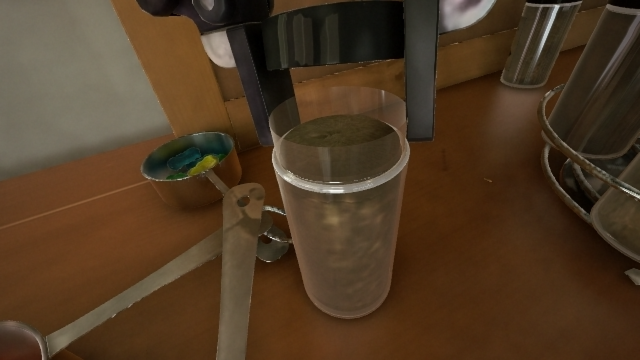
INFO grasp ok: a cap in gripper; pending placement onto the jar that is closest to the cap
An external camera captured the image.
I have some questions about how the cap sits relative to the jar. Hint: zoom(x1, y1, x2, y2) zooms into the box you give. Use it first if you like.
zoom(190, 0, 490, 300)
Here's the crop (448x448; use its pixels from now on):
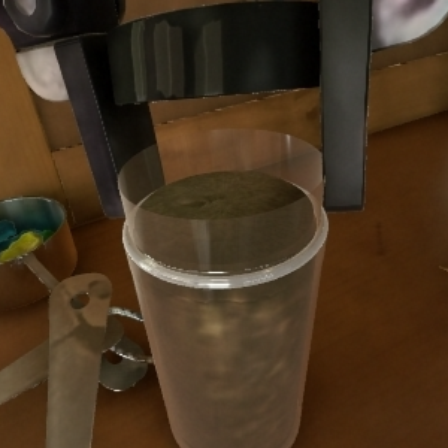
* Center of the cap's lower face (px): (221, 95)
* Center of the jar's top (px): (221, 209)
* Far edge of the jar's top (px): (220, 171)
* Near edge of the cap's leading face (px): (222, 95)
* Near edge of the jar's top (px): (224, 264)
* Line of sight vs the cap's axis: 90 degrees
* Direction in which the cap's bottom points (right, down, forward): [0.08, 0.91, 0.40]
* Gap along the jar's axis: 18 mm
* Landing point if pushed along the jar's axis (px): (225, 176)
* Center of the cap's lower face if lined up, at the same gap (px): (216, 120)
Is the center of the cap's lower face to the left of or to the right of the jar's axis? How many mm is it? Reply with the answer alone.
Right, 1 mm
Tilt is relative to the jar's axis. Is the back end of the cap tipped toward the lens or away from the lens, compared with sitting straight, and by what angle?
Away from the lens, 15°
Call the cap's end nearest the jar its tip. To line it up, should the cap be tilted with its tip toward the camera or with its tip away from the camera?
Tilt it 15° with its tip away from the camera.
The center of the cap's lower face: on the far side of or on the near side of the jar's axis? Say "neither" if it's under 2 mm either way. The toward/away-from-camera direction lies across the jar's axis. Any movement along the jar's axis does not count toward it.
Far side
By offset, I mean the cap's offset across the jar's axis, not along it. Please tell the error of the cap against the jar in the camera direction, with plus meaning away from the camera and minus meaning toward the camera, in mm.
+16 mm
